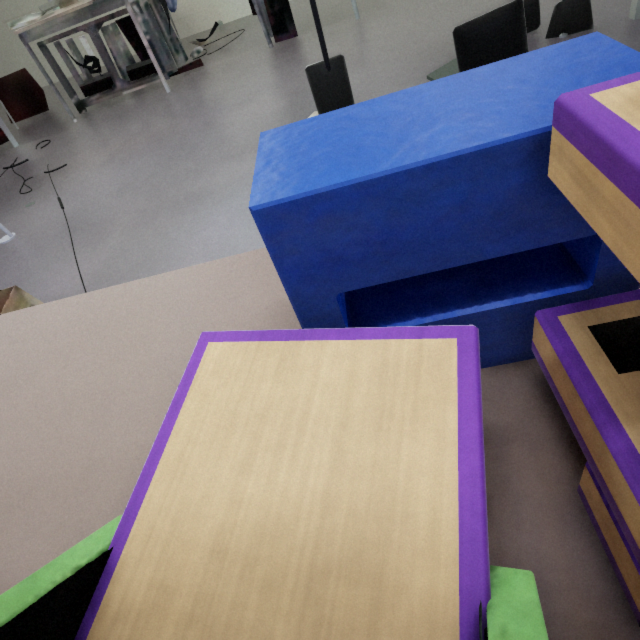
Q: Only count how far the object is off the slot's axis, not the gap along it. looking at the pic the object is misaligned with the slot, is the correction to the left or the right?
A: to the right
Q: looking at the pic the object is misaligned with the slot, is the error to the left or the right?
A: to the left
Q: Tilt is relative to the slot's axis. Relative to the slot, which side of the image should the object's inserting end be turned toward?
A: Left
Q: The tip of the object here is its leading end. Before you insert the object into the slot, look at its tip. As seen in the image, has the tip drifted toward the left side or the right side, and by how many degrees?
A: The right side, 14 degrees
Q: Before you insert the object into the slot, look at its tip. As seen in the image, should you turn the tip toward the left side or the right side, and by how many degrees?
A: The left side, 14 degrees
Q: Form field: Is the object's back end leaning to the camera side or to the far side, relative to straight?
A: The back end leans 4° to the far side.
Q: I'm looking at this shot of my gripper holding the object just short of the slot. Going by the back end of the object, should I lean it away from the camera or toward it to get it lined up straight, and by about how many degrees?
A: Toward the camera, 4°
